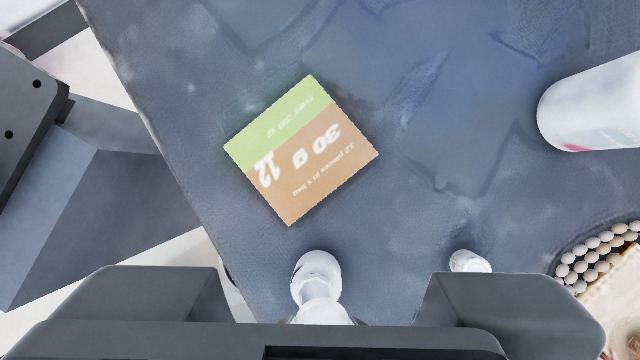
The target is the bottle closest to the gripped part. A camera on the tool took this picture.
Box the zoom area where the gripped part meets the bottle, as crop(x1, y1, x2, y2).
crop(250, 230, 380, 360)
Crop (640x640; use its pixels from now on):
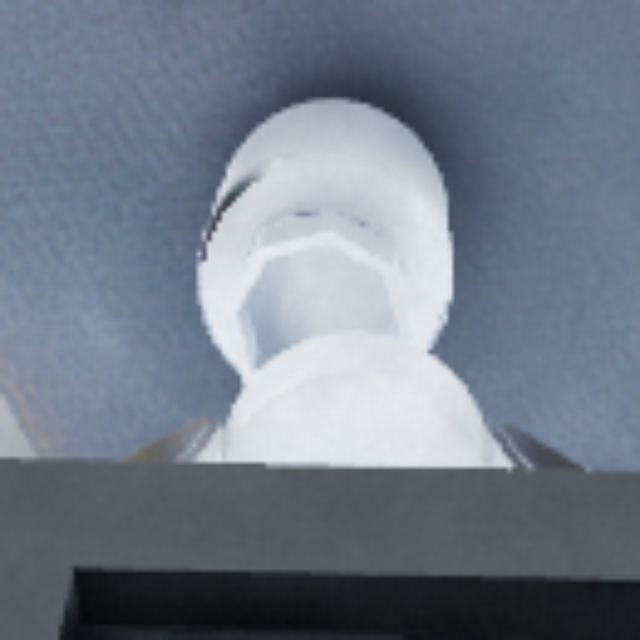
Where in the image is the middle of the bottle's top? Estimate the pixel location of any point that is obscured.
[318, 324]
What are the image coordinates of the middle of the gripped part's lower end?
[355, 463]
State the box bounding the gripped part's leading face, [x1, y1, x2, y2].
[221, 327, 490, 599]
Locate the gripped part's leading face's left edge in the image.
[220, 452]
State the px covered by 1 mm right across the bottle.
8.7
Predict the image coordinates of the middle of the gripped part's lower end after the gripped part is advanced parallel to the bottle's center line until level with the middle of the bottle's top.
[359, 359]
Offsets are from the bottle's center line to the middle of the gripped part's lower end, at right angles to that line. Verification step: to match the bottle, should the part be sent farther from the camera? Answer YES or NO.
NO
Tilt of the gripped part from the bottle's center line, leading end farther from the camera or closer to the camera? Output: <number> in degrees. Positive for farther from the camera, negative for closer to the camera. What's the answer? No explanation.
2.4
